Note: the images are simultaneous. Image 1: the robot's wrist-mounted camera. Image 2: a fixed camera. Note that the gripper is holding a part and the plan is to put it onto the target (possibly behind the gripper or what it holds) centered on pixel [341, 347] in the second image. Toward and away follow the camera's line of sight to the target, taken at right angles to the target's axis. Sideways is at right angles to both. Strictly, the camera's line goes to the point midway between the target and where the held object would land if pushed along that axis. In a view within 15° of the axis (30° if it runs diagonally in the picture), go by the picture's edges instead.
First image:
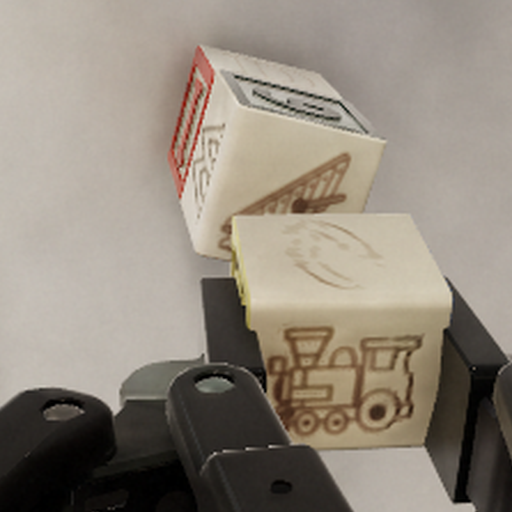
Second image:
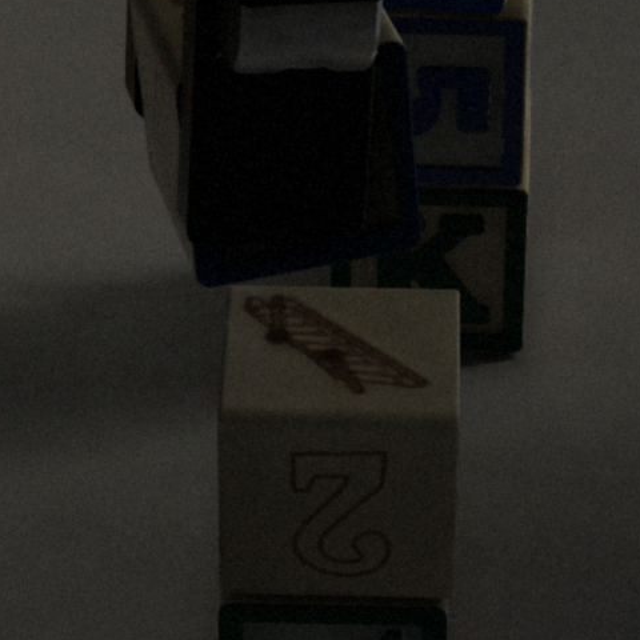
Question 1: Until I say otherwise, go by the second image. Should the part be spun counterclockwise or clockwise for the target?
Clockwise
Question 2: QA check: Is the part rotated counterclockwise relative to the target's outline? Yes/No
Yes
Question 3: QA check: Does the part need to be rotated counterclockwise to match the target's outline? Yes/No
No
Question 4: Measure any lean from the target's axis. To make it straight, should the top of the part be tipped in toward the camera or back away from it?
It should be tipped 3 degrees in toward the camera.
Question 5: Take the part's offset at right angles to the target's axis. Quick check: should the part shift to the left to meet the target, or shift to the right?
It should shift to the right.
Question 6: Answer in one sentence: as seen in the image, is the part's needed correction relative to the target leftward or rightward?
Its needed correction is rightward.
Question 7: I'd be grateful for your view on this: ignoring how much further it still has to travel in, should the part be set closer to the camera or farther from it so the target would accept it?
farther
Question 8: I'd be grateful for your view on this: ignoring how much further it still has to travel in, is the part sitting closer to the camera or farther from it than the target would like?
closer
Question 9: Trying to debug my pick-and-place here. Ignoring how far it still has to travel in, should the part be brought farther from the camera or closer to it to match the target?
Farther
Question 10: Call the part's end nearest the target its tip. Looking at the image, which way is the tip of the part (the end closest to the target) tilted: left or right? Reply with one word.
right
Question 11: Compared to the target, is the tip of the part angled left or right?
Right.
